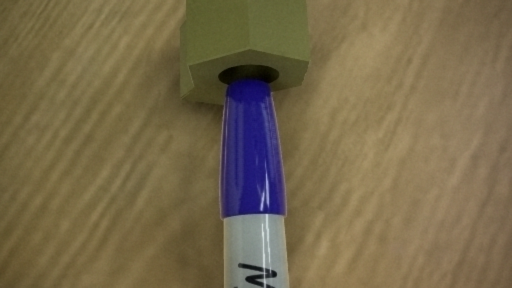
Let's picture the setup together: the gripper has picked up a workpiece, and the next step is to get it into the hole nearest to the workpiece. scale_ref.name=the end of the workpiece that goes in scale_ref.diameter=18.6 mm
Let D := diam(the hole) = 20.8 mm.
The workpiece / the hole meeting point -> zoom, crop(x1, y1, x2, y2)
crop(80, 18, 350, 288)
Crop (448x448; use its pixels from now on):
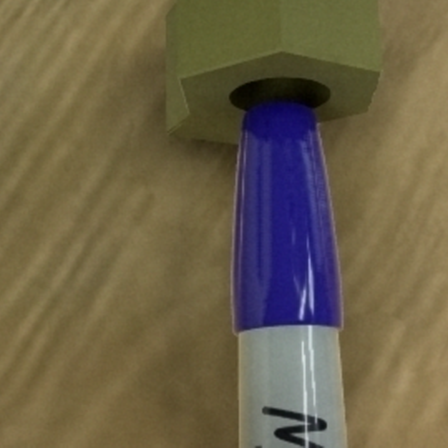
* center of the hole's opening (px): (280, 96)
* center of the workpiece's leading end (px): (279, 117)
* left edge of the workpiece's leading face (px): (241, 118)
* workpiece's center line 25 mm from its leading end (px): (284, 233)
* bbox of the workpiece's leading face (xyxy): [242, 101, 316, 131]
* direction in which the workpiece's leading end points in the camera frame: [-0.04, -0.96, 0.28]
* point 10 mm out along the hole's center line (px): (282, 144)
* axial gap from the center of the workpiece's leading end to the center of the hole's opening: 3 mm
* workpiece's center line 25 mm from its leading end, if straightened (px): (284, 235)
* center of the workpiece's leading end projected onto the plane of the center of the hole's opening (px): (278, 104)

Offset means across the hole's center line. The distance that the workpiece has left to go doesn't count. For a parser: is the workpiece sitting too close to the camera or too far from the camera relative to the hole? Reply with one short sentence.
It is too far from the camera.

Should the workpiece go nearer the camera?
Yes

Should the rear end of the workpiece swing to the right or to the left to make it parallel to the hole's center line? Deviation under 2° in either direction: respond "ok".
ok

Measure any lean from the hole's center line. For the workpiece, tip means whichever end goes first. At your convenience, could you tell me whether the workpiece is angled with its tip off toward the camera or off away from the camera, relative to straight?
Away
